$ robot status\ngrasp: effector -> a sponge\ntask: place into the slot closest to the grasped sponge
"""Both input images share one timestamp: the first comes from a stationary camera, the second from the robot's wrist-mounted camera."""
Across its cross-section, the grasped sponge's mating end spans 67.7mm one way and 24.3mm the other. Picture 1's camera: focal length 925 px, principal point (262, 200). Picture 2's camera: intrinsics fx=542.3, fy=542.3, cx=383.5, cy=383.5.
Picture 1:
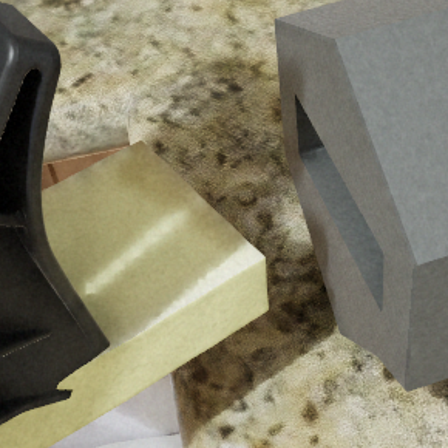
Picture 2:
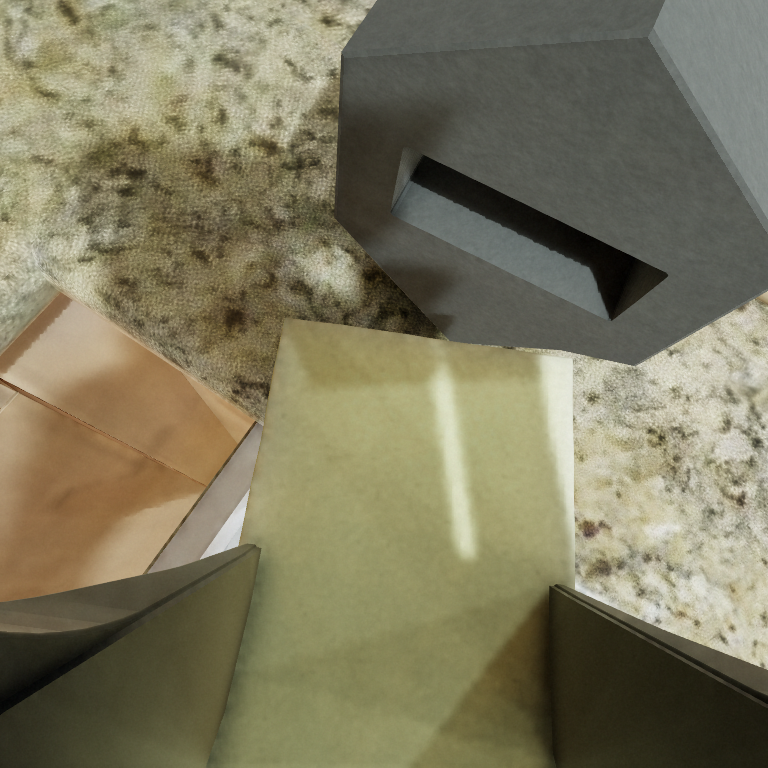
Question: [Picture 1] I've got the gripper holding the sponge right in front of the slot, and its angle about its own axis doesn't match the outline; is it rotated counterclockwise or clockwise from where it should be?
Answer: It's rotated 3° counterclockwise from where it should be.

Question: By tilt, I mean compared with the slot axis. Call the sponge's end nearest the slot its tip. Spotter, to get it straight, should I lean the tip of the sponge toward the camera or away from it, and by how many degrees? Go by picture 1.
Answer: Toward the camera, 15°

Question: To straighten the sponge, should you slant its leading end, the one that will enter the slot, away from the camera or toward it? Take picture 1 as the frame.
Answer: toward

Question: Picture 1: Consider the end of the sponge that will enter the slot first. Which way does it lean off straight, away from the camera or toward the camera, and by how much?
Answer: Away from the camera, 15°

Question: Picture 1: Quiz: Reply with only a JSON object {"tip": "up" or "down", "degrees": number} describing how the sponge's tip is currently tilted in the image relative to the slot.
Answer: {"tip": "up", "degrees": 12}

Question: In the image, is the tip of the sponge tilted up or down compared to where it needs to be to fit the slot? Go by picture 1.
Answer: up

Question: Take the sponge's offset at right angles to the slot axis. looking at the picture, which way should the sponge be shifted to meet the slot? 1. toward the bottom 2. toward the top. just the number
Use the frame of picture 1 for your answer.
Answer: 1

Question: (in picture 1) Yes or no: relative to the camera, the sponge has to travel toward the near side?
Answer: Yes
